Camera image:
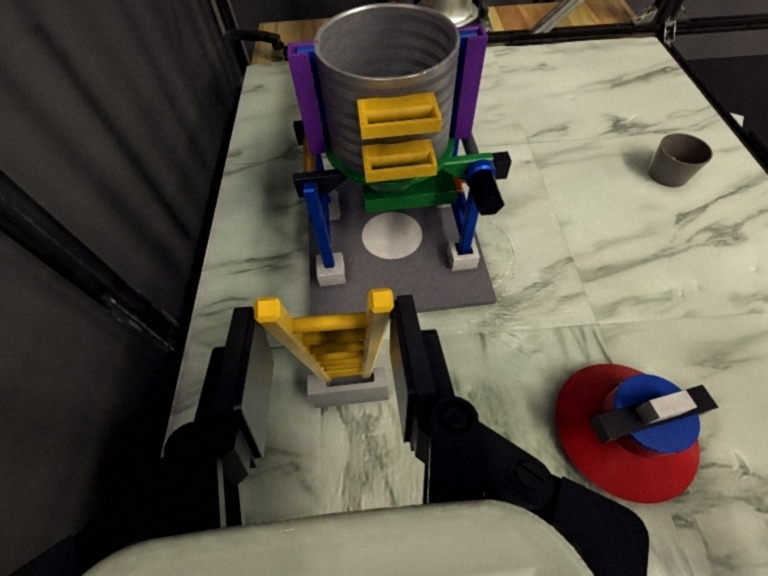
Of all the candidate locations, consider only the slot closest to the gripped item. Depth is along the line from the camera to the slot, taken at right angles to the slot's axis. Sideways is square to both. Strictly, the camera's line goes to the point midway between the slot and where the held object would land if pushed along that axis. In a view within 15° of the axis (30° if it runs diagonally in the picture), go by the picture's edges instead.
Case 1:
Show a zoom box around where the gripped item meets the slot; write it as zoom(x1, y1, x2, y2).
zoom(270, 240, 450, 420)
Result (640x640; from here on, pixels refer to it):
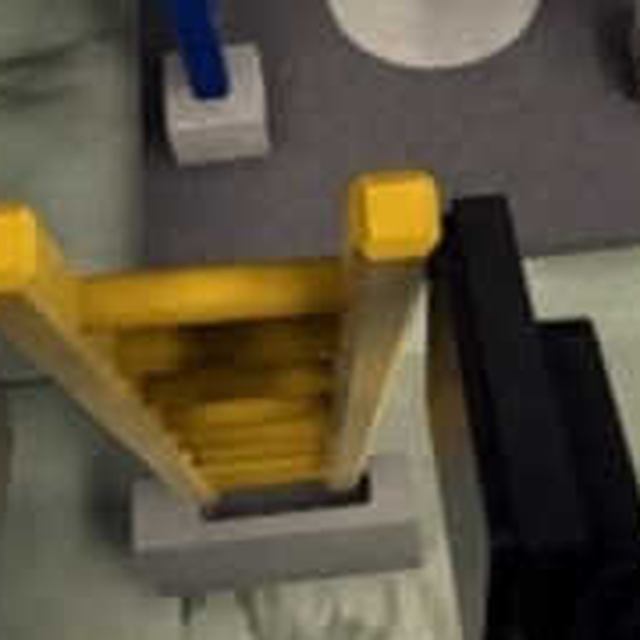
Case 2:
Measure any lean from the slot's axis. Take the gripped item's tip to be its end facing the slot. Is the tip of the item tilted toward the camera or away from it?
away
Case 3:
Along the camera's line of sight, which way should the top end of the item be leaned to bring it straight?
Away from the camera
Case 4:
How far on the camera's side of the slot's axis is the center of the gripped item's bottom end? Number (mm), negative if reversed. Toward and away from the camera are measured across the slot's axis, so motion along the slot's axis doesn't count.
-2.9
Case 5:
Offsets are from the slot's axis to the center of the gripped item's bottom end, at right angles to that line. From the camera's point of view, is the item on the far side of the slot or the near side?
The far side
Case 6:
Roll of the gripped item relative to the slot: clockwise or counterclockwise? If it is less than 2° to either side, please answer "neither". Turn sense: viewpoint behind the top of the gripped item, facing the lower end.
neither
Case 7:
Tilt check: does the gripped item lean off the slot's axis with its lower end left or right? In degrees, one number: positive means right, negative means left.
0
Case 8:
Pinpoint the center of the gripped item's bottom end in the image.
(271, 482)
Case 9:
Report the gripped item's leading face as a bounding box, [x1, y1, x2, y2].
[186, 459, 356, 506]
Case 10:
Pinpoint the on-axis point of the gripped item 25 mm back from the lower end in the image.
(269, 473)
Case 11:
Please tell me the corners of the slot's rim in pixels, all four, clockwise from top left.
(197, 488), (368, 468), (372, 503), (198, 523)
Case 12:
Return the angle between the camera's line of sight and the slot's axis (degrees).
20
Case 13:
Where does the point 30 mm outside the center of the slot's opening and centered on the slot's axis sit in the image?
(270, 455)
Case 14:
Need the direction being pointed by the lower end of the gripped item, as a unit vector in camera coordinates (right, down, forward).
[-0.06, 0.30, 0.95]
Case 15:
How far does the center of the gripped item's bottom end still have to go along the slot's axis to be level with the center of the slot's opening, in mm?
Hard to tell from this far: roughly 0 to 13 mm. A closer look would help.
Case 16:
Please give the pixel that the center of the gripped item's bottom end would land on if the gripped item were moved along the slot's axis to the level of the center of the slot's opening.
(273, 488)
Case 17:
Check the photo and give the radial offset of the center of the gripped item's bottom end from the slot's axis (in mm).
3.5
